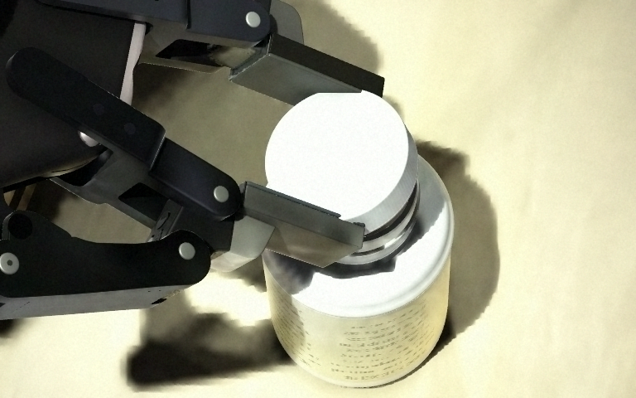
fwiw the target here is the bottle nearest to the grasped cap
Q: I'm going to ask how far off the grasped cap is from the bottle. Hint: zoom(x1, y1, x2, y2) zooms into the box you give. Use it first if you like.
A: zoom(230, 10, 490, 270)
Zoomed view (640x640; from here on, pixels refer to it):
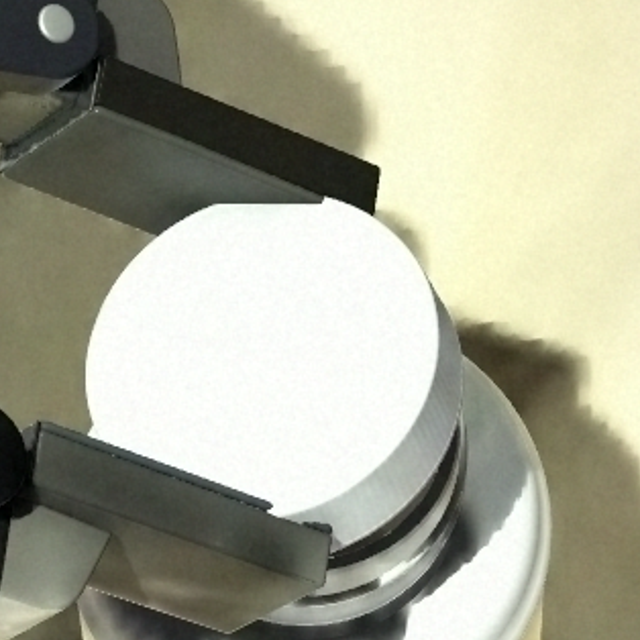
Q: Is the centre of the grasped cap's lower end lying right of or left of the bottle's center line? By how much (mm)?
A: left, 1.8 mm
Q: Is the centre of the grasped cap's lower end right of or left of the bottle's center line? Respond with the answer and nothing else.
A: left
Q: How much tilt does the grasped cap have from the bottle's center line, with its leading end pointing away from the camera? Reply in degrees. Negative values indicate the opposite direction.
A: -2
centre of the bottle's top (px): [303, 429]
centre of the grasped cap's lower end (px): [285, 397]
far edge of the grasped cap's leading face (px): [279, 235]
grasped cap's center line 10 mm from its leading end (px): [262, 357]
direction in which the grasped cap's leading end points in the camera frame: [0.26, 0.41, 0.87]
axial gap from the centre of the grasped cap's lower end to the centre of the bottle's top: 8.5 mm
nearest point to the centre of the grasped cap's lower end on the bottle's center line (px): [301, 397]
